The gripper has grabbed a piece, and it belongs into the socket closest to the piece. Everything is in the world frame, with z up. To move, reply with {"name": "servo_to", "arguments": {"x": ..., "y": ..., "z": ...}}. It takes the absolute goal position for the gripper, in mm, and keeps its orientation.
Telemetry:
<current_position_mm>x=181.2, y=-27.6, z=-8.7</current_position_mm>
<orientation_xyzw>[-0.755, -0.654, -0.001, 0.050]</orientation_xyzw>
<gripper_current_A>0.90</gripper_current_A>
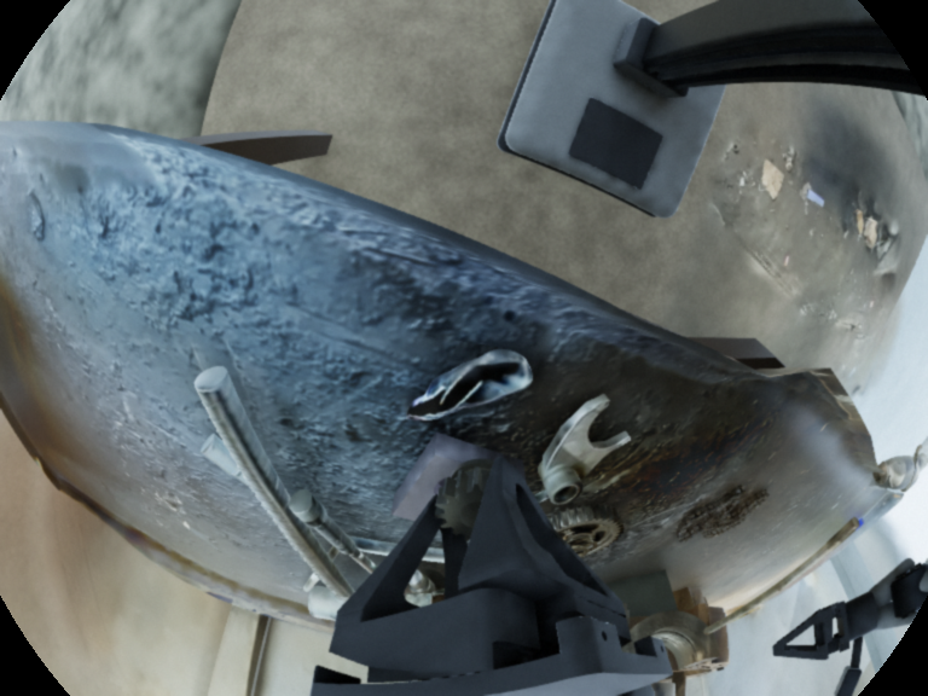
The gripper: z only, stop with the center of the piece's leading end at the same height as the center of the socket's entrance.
{"name": "servo_to", "arguments": {"x": 181.2, "y": -27.6, "z": -18.6}}
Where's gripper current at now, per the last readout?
0.90 A
